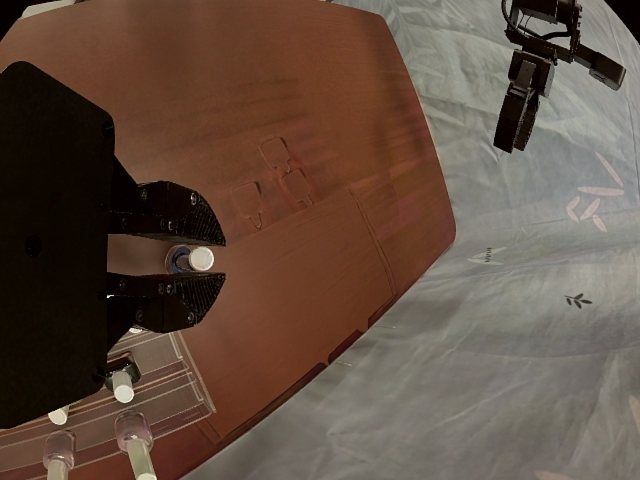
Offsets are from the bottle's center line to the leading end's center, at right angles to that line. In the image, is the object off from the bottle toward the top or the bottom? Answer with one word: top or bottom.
top
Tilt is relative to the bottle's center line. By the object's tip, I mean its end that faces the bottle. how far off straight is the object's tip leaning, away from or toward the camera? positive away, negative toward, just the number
+15°
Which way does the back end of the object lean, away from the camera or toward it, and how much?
Toward the camera, 15 degrees.
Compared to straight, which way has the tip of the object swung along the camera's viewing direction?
Away from the camera
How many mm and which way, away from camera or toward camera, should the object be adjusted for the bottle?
2.6 mm away from the camera.
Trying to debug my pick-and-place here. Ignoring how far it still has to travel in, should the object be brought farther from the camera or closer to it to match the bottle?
Farther
